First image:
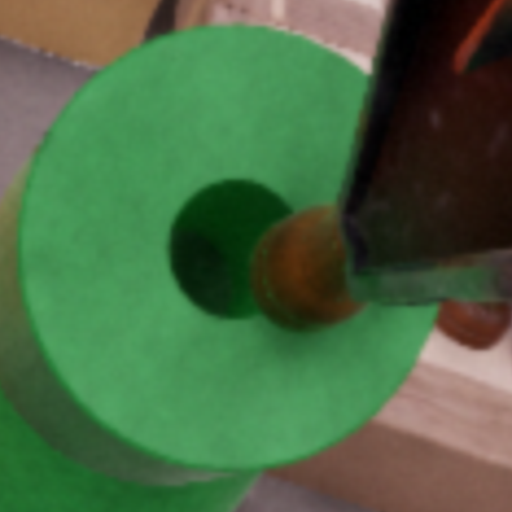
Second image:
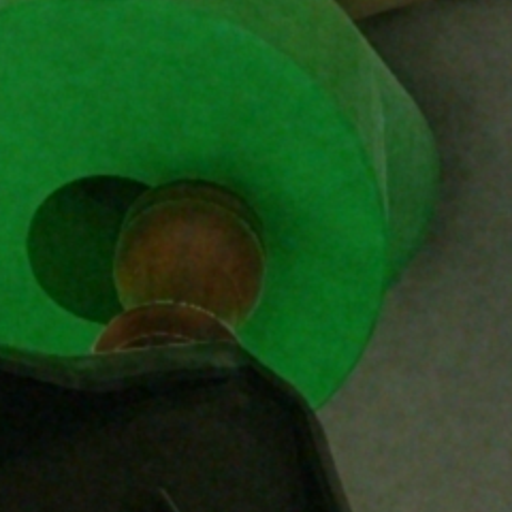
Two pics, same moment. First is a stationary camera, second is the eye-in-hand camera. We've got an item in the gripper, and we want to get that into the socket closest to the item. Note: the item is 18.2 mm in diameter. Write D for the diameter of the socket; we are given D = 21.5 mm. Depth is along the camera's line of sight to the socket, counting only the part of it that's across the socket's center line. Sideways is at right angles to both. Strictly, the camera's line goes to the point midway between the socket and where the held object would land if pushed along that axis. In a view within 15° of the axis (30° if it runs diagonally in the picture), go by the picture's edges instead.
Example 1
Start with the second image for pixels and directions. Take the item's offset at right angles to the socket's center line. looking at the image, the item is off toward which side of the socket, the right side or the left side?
the right side

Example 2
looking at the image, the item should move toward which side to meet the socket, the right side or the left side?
the left side

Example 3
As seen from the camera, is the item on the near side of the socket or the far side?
near

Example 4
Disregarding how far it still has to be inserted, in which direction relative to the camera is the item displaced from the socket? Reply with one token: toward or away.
toward

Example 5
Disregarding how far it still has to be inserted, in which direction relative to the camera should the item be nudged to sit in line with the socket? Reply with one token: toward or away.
away
